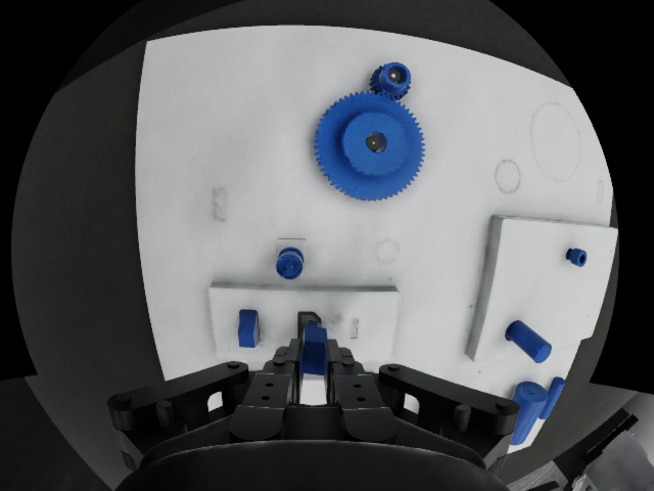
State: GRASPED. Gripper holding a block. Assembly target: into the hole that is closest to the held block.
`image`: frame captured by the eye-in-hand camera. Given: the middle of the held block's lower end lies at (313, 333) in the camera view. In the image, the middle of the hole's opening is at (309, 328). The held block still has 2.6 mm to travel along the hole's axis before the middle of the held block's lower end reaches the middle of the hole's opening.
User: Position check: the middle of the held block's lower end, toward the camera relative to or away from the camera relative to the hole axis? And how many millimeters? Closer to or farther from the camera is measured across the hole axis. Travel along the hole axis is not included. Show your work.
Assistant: Leading end at (313, 333), hole at (309, 328)
Gap along the axis ≈ 2.6 mm
Pushed straight in, it lands at (313, 331)
Its miss has a component of 2.8 px away from the camera
Scale that way ≈ 1.41 px/mm
Offset = 2.8 / 1.41 = 2.0 mm
Answer: 2.0 mm away
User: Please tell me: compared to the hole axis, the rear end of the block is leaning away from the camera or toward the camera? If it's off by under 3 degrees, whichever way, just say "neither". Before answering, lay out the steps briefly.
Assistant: Leading end at (313, 333)
20 mm back along its center line: (313, 351)
If it were straight, that would be at (314, 351)
The difference has a component of 0.2 px toward the camera
At about 1.5 px/mm, that's 0.2 / 1.5 = 0.1 mm
Its rear end leans asin(0.1 / 20) = 0° that way
Answer: neither
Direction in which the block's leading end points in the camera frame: [-0.04, -0.21, 0.98]
